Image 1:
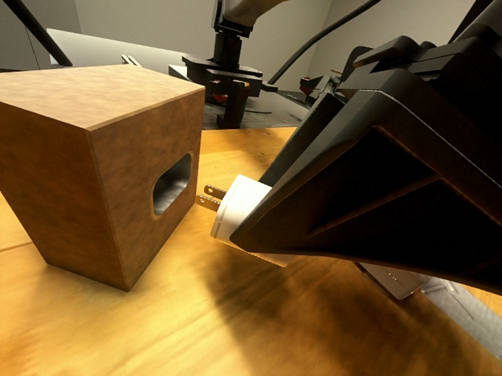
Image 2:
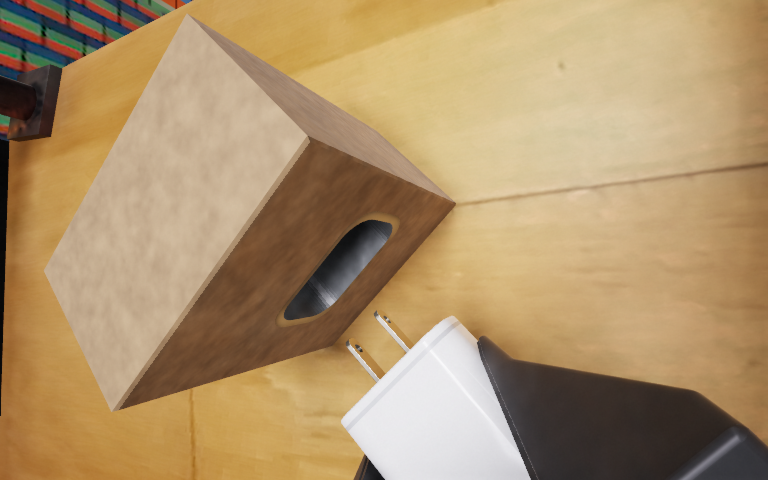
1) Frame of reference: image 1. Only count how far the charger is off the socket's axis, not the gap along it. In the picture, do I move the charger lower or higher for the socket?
Move it higher in the picture.

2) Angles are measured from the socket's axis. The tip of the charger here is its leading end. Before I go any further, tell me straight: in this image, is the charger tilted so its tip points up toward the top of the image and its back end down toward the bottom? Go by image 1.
Yes

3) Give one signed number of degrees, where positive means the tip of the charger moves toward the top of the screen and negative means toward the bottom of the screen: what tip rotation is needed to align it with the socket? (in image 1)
-4

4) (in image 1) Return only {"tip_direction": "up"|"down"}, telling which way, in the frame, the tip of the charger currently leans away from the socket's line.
{"tip_direction": "up"}

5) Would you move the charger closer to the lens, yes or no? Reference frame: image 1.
No

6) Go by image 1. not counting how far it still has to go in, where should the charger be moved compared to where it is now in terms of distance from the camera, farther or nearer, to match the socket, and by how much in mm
farther, 5.2 mm

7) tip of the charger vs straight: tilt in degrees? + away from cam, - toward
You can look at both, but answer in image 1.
-2°

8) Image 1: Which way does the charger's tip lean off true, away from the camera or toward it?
Toward

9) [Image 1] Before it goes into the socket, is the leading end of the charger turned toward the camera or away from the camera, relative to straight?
toward
